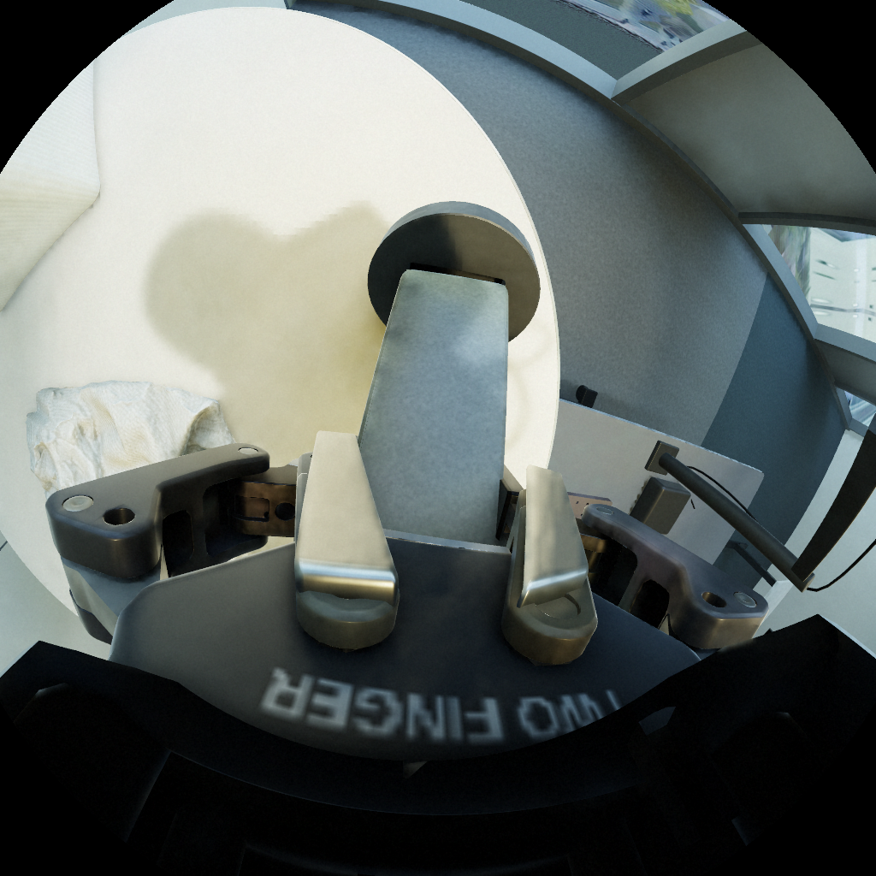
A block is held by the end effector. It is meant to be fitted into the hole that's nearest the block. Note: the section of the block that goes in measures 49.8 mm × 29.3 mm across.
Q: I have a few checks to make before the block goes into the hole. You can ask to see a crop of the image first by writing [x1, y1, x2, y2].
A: [250, 200, 680, 630]
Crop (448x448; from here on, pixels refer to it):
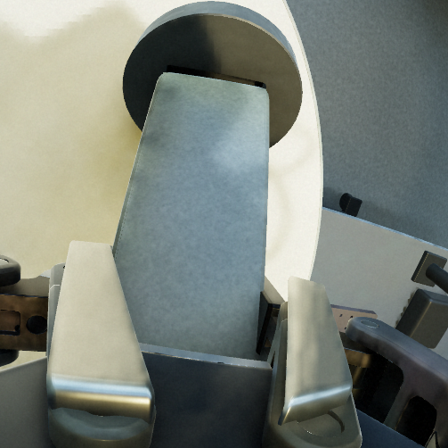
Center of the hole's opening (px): (211, 97)
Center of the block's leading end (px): (211, 100)
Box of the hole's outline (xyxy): [159, 64, 267, 129]
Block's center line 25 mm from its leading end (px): (206, 138)
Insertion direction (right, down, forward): [0.10, -0.83, 0.55]
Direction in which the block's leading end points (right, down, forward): [0.12, -0.90, 0.42]
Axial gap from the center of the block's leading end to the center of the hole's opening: 13.8 mm
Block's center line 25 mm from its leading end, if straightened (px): (207, 132)
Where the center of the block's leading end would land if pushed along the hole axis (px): (213, 85)

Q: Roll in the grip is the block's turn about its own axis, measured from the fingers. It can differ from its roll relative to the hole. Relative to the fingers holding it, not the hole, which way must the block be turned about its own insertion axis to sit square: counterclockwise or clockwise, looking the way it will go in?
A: Clockwise

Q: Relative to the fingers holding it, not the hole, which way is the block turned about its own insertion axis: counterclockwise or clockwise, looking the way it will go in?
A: Counterclockwise

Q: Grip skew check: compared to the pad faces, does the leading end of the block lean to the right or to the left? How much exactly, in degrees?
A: Left, 0.1°

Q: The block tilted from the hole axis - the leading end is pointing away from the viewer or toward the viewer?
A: Toward

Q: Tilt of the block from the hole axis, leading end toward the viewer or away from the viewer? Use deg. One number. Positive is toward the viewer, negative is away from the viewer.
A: 8.4

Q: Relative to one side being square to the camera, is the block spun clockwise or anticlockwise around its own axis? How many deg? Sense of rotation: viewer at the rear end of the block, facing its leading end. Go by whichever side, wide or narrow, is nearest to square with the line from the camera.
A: Clockwise, 1.7°

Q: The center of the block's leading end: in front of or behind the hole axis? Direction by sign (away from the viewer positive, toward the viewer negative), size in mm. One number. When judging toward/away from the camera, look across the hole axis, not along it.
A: -7.8

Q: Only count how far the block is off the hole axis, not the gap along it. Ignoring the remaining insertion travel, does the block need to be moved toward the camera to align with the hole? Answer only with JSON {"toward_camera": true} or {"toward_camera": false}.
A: {"toward_camera": false}

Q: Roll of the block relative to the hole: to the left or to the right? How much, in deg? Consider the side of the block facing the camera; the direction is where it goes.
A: Left, 1.4°

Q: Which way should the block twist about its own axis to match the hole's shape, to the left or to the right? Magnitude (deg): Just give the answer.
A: Right, 1.4°
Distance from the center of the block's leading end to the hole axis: 7.8 mm
